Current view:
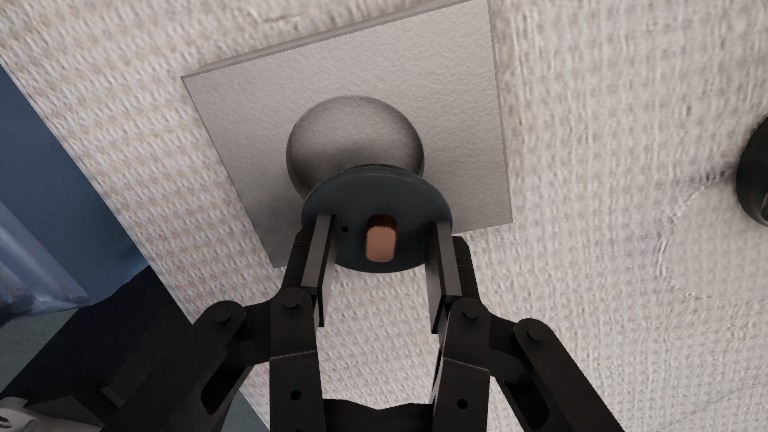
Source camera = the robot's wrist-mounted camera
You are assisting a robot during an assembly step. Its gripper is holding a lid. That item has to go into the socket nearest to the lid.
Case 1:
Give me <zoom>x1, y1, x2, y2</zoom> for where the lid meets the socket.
<zoom>270, 0, 590, 320</zoom>
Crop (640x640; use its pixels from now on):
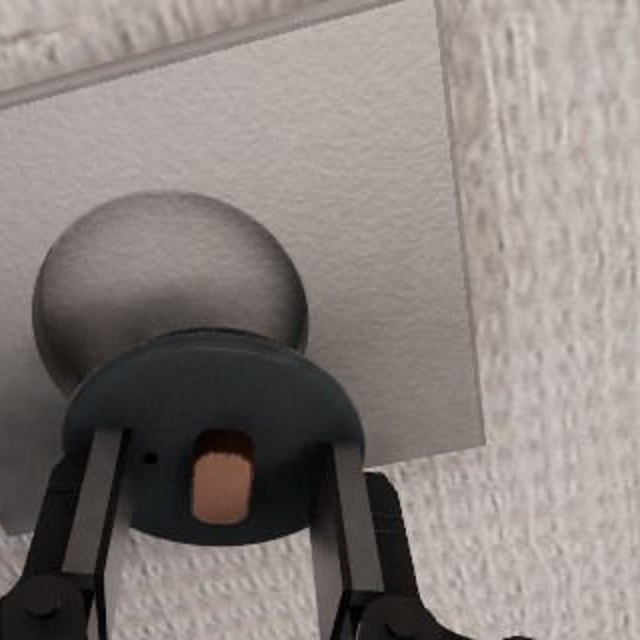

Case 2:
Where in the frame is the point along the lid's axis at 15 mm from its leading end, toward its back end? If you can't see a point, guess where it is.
[212, 470]

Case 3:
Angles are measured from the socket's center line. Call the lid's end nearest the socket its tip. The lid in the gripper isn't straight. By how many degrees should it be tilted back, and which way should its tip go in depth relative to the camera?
15.8°, tip away from the camera

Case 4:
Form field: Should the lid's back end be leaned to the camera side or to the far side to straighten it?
The back end should be leaned 15.8° to the camera side.

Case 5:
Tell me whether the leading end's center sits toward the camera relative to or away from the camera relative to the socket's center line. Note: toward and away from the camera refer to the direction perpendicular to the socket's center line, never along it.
away

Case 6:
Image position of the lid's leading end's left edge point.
[98, 403]

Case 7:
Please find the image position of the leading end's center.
[215, 415]

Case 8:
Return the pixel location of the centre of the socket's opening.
[170, 329]

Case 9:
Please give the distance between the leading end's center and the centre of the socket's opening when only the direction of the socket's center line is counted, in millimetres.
22 mm

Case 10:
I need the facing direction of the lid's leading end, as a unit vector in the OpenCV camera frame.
[0.03, -0.73, 0.68]

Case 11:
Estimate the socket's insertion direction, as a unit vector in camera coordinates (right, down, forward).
[0.02, -0.52, 0.86]
